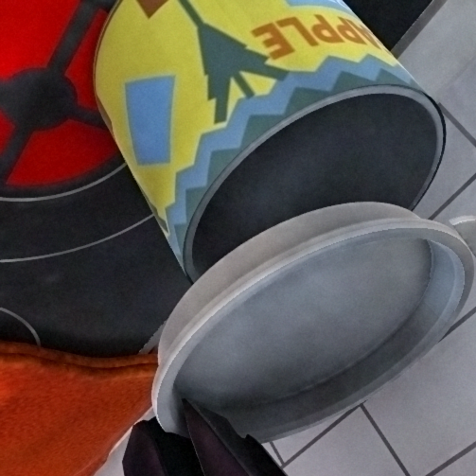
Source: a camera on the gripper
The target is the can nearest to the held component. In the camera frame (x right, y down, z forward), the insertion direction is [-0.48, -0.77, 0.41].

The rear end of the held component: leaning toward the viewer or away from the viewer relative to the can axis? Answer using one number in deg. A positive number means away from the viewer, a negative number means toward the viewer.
-7

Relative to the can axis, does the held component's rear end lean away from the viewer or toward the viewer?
Toward

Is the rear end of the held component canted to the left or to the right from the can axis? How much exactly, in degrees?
Left, 1°

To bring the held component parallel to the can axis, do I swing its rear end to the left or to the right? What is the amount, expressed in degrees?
Right, 1°

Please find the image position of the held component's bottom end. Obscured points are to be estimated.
[303, 315]

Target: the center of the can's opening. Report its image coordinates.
[321, 212]

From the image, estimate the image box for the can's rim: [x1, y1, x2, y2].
[192, 95, 437, 300]

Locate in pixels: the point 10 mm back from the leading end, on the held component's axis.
[326, 356]

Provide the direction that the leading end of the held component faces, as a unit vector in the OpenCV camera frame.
[-0.43, -0.74, 0.51]

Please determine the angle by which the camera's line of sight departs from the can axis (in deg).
59°

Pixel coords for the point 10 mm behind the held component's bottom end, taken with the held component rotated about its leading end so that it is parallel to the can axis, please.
[329, 357]

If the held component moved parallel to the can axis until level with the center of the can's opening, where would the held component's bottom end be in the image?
[259, 243]
